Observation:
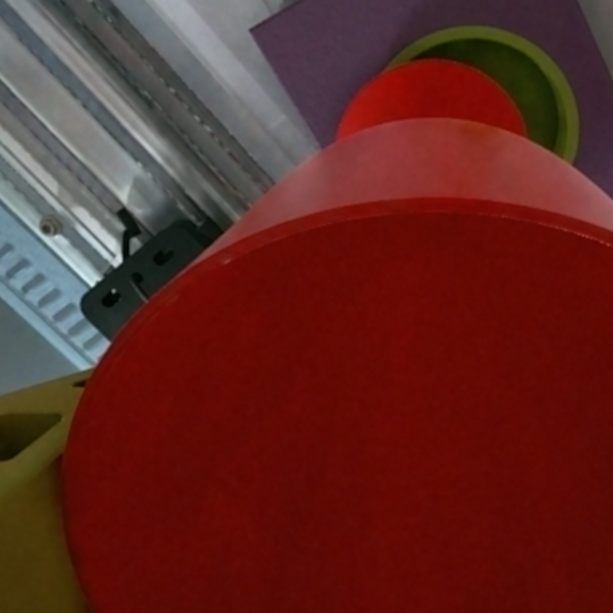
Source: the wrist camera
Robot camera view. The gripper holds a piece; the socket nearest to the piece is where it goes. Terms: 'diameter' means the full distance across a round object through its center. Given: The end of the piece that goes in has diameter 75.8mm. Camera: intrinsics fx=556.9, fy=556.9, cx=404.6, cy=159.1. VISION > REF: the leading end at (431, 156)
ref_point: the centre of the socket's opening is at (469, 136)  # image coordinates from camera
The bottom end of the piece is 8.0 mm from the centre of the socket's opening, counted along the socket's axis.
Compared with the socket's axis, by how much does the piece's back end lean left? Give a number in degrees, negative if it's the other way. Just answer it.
-1

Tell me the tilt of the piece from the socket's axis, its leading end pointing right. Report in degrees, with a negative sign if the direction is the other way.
-1

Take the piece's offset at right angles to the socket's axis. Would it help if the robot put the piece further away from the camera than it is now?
No

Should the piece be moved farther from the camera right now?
No

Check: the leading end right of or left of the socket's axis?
Left

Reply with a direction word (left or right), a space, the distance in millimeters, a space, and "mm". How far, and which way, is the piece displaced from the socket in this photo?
left 16 mm

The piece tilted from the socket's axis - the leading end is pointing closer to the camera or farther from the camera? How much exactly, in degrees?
Farther, 1°

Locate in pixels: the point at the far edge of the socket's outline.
(477, 224)

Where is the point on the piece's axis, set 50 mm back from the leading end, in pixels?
(432, 198)

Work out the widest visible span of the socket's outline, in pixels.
194 px

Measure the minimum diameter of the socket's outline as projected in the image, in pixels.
186 px

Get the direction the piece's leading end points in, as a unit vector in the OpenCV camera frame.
[0.04, -0.27, 0.96]

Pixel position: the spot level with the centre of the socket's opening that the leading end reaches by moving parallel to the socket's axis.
(431, 150)

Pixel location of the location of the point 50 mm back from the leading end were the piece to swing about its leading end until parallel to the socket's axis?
(430, 201)

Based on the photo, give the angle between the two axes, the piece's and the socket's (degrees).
1°
